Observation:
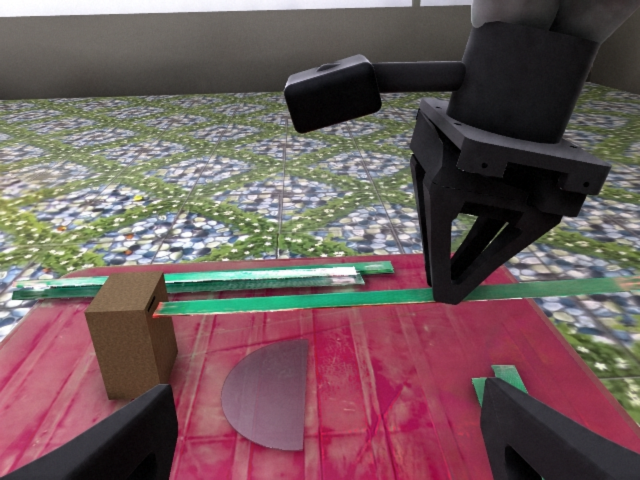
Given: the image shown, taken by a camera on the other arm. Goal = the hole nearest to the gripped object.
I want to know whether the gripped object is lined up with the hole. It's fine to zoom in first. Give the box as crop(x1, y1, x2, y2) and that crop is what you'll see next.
crop(110, 250, 240, 380)
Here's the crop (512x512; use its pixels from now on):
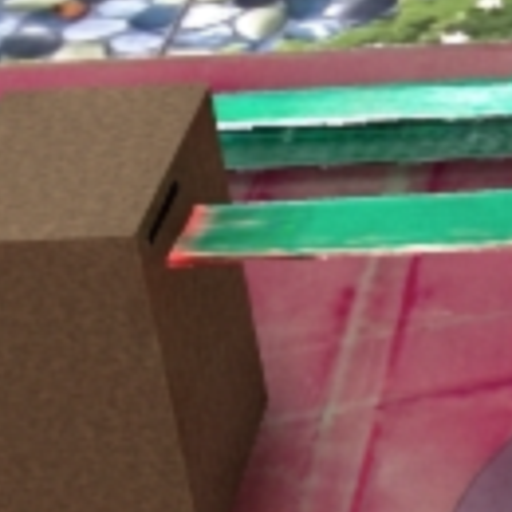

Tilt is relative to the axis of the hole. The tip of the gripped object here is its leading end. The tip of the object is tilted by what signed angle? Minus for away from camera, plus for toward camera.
-4.0°

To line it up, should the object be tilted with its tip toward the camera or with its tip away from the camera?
Tilt it 4.0° with its tip toward the camera.
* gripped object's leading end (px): (181, 235)
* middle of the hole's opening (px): (163, 211)
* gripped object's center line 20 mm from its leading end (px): (308, 228)
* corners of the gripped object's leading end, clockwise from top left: (195, 206), (196, 211), (166, 265), (165, 260)
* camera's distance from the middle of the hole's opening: 31.6 cm
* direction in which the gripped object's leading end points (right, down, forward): [-1.00, 0.06, 0.03]
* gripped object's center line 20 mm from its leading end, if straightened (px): (311, 229)
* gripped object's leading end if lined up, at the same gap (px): (180, 210)
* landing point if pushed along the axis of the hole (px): (164, 236)
